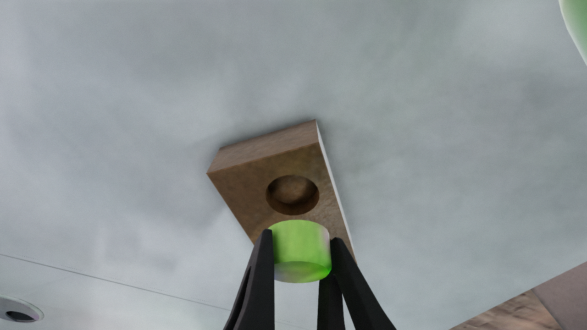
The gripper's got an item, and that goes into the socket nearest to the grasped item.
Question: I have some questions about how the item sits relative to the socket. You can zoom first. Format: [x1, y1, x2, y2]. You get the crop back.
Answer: [220, 150, 400, 330]
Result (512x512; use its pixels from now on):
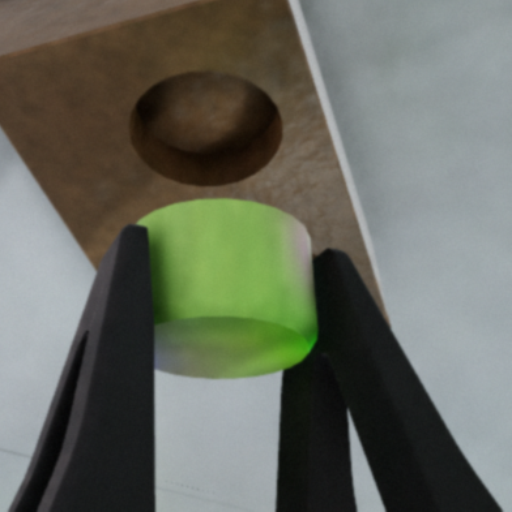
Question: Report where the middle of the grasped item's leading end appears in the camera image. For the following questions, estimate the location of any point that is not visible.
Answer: (218, 244)
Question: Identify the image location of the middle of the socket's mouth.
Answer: (205, 132)
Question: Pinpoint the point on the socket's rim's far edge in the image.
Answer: (205, 186)
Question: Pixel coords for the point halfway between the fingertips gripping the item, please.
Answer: (224, 250)
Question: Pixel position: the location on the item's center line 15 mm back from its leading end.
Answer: (219, 336)
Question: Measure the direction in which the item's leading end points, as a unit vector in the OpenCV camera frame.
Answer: [0.01, -0.73, 0.68]
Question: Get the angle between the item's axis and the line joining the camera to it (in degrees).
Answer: 64°
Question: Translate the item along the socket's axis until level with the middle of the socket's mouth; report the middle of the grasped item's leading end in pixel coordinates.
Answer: (219, 132)
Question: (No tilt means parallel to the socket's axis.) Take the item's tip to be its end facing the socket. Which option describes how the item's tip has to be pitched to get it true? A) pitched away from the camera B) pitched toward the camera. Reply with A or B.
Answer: A
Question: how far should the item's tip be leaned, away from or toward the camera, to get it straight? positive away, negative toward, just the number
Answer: +13°
